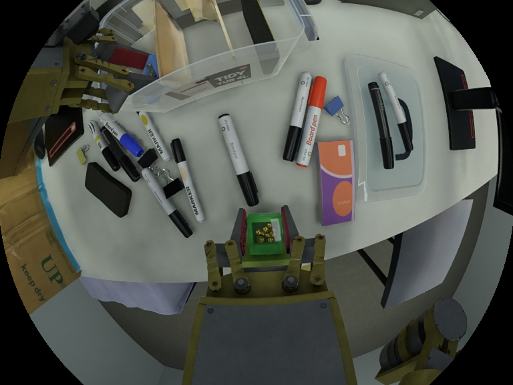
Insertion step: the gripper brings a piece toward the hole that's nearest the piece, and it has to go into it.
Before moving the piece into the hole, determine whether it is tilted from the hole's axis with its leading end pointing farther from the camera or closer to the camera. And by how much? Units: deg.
0 degrees
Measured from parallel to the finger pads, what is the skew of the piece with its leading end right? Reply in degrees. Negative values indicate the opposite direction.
0
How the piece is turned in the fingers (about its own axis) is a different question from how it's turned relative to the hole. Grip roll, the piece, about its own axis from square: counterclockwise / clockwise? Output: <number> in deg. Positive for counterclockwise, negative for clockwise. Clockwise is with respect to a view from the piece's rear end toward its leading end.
-1
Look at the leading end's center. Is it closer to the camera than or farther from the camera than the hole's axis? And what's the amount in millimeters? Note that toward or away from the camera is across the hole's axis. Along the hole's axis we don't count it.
Hard to tell from this view: probably between 4.0 mm closer and 7.0 mm farther. A closer look or another angle would help.
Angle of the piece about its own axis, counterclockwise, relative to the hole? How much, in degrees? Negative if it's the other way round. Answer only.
-1
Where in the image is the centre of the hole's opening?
x=266, y=251
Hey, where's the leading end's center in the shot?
x=266, y=251
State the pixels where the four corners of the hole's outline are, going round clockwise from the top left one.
x=250, y=248, x=281, y=246, x=283, y=253, x=249, y=255
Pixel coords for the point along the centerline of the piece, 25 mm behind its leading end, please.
x=265, y=235
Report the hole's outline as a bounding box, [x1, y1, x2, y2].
[249, 246, 283, 255]
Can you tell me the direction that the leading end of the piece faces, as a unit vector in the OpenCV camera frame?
[0.07, 0.96, 0.26]
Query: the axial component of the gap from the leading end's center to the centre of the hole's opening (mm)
0.9
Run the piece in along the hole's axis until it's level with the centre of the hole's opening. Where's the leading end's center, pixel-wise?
x=266, y=252
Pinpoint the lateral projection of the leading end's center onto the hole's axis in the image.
x=266, y=250
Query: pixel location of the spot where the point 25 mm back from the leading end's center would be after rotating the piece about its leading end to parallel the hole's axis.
x=264, y=235
